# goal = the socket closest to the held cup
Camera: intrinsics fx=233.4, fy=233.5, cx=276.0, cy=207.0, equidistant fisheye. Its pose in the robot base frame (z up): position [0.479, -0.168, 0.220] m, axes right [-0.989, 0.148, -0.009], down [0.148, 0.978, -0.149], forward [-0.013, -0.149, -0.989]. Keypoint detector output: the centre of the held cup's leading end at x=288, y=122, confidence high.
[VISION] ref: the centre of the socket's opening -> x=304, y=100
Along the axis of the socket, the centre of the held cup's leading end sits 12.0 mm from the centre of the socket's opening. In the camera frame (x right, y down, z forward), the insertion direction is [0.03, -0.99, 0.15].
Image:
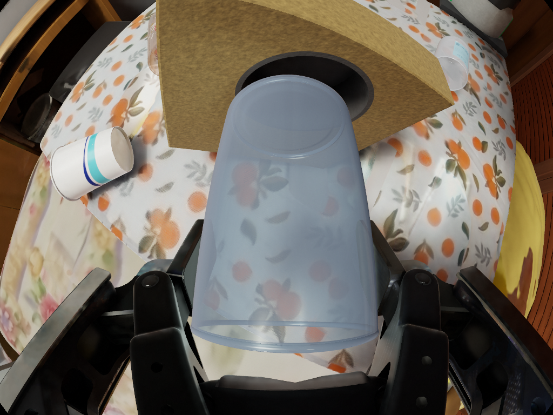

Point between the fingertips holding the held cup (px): x=284, y=231
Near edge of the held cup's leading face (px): x=285, y=72
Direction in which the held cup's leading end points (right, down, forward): [0.03, -0.92, 0.39]
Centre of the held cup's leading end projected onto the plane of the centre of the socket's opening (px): x=288, y=103
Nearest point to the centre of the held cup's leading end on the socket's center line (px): x=305, y=119
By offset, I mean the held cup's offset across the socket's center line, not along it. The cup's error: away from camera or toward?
Away from the camera.
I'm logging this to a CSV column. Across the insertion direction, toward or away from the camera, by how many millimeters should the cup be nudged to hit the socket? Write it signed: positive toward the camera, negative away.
2
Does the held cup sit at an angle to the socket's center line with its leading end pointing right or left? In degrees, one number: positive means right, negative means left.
-1
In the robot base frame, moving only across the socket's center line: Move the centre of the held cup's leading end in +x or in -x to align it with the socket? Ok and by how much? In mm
-x, 8 mm
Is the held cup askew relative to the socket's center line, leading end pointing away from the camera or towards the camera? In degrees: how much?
Away, 15°
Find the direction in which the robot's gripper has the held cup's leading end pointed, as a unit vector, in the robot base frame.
[-0.17, -0.95, -0.25]
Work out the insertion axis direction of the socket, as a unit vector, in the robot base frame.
[-0.18, -0.98, 0.00]
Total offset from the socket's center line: 9 mm
